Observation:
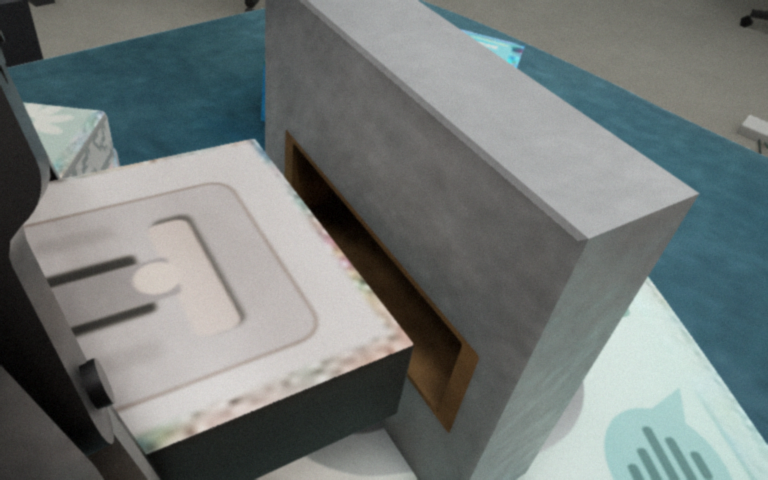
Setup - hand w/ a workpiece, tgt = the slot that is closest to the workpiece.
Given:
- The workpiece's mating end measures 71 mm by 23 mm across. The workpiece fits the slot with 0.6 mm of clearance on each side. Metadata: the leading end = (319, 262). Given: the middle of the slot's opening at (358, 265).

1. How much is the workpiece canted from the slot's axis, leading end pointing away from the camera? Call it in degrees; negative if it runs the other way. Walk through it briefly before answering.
If it were straight, the workpiece would be seen about 68° from end-on
It's seen about 69° from end-on
Its rear end leans 69 - 68 = 1° away from the camera, so its leading end points toward the camera
So: -1
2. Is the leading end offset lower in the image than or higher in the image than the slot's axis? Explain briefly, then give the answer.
Leading end at (319, 262), slot at (358, 265)
Gap along the axis ≈ 10.5 mm
Pushed straight in, it lands at (359, 248)
Its miss has a component of 15.6 px up in the image
Scale that way ≈ 4.26 px/mm
Offset = 15.6 / 4.26 = 3.7 mm
So: Higher
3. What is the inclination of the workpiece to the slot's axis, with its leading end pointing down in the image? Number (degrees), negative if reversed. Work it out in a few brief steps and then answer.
Leading end at (319, 262)
30 mm back along its center line: (186, 307)
If it were straight, that would be at (186, 306)
The difference has a component of 1.4 px down in the image
At about 4.99 px/mm, that's 1.4 / 4.99 = 0.3 mm
Its rear end leans asin(0.3 / 30) = 1° that way, so its leading end points up in the image
So: -1
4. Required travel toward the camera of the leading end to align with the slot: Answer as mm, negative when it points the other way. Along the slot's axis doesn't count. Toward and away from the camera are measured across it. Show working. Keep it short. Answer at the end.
Leading end at (319, 262), slot at (358, 265)
Gap along the axis ≈ 10.5 mm
Pushed straight in, it lands at (359, 248)
Its miss has a component of 6.3 px toward the camera
Scale that way ≈ 1.83 px/mm
Offset = 6.3 / 1.83 = 3.4 mm
So: -3.4
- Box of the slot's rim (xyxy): [290, 142, 462, 413]
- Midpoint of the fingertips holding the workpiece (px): (62, 363)
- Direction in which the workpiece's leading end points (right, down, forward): [0.84, -0.29, 0.46]
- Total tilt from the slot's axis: 1°
